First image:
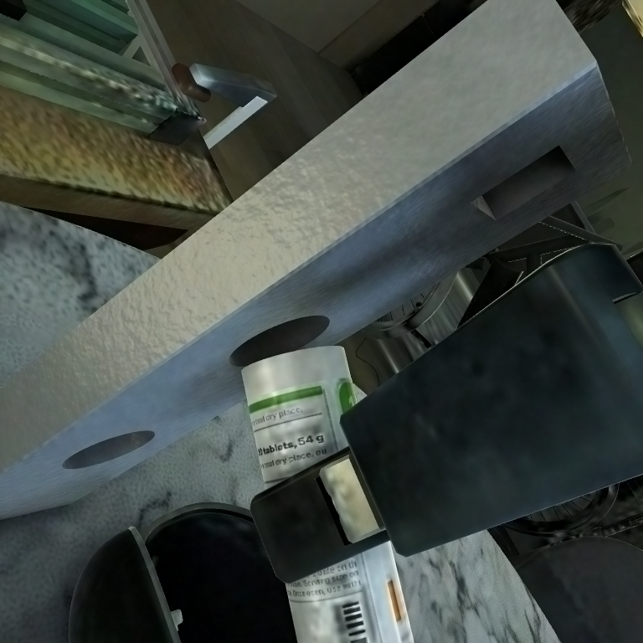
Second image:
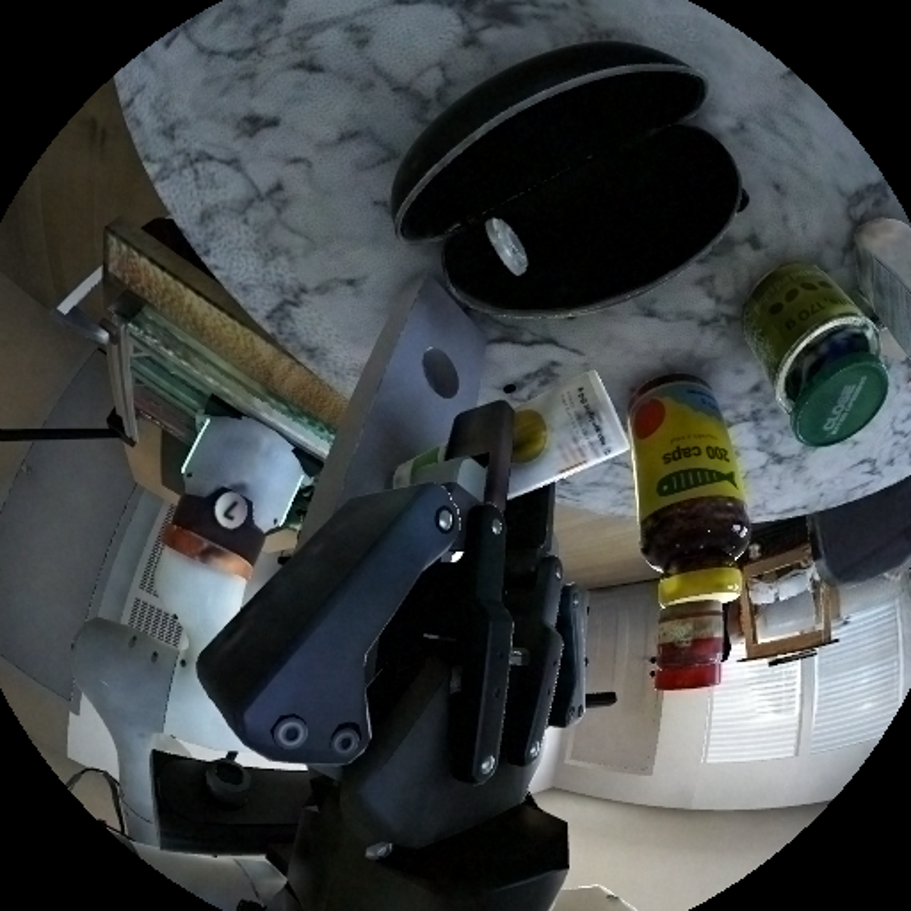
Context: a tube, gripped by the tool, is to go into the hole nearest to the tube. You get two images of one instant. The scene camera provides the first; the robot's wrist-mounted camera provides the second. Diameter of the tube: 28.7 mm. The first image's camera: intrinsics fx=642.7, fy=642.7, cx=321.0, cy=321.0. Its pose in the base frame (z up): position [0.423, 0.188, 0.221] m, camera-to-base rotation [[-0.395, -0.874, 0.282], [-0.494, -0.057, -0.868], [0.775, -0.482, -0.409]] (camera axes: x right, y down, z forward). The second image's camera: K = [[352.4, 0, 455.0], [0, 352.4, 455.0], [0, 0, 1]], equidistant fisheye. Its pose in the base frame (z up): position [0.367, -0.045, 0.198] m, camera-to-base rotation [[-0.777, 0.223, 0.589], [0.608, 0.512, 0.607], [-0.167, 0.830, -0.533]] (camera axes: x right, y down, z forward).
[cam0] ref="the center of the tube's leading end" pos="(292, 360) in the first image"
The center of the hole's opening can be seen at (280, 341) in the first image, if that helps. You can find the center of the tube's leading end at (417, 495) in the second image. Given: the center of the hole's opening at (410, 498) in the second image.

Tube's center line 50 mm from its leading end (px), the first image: (335, 548)
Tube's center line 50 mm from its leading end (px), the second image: (527, 447)
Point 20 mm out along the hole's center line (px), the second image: (446, 490)
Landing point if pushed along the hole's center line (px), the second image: (407, 497)
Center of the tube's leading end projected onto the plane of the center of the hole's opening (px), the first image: (284, 340)

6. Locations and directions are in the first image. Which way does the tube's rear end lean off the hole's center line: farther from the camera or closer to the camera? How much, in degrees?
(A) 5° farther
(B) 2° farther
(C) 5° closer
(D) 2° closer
A

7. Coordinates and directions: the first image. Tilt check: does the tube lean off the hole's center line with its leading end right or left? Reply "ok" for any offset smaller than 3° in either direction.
Right

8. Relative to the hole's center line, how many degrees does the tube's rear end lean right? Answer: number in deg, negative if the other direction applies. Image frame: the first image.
-10

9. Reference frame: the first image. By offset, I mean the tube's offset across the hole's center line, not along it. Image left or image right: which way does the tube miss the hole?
Image right

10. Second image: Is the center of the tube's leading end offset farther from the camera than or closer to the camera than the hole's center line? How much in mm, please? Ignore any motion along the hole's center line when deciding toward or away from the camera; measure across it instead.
Closer, 1.6 mm

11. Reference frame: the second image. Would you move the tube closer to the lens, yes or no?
No
